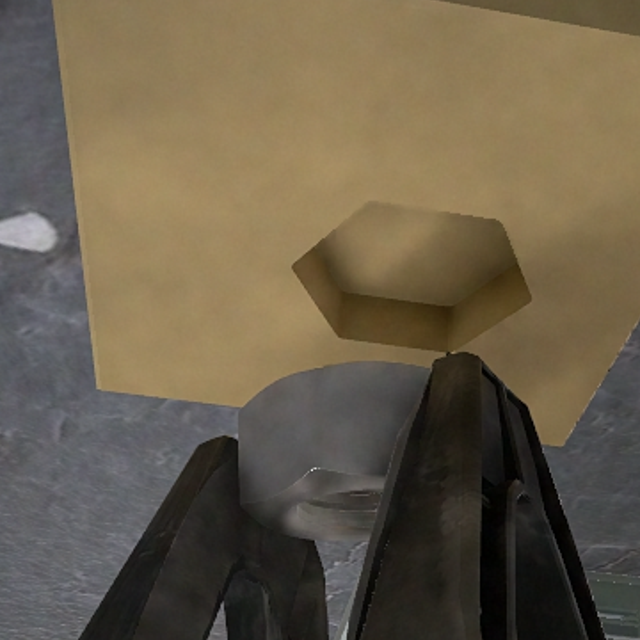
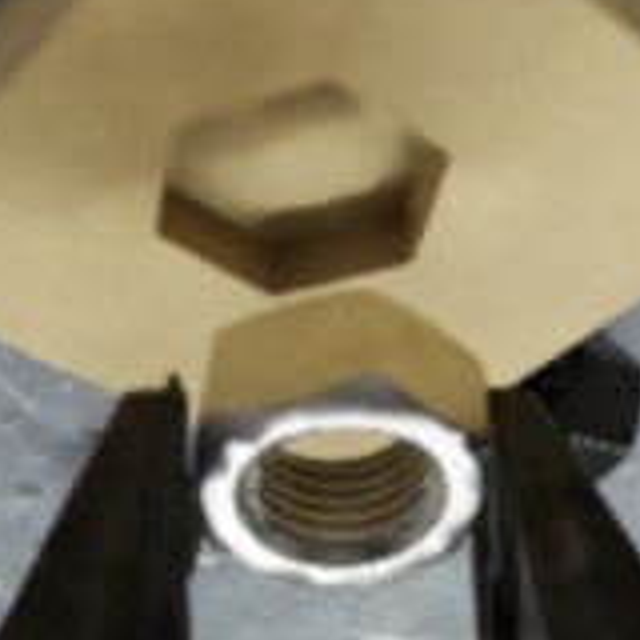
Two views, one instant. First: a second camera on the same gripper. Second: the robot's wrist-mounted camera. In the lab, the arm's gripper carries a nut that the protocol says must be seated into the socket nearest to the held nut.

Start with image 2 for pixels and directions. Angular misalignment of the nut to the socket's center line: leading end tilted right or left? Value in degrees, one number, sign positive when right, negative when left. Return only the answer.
-0.4
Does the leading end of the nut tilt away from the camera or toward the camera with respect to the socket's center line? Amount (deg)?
Away, 12.4°
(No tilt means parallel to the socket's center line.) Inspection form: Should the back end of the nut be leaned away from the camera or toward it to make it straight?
The back end should be leaned 12.4° away from the camera.
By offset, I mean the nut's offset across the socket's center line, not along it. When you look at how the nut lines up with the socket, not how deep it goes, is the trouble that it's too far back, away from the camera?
Yes
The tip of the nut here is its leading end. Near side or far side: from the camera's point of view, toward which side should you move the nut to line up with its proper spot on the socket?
Near side
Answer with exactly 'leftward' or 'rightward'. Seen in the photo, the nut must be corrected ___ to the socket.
leftward
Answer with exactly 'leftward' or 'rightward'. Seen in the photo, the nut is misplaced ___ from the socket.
rightward
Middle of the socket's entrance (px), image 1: (413, 283)
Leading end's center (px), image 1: (359, 401)
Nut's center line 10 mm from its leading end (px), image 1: (364, 487)
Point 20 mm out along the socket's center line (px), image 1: (408, 422)
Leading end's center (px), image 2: (335, 395)
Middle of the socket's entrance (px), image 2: (299, 197)
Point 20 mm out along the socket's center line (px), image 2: (301, 362)
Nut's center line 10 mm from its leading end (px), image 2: (339, 474)
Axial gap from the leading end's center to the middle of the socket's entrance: 19.6 mm
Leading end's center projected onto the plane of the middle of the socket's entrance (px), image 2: (330, 236)
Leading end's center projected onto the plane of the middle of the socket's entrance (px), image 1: (368, 264)
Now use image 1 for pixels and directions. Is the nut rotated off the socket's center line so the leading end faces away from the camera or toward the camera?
Toward
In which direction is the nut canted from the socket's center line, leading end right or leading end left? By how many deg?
Left, 6.6°
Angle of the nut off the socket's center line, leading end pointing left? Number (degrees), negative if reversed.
6.6
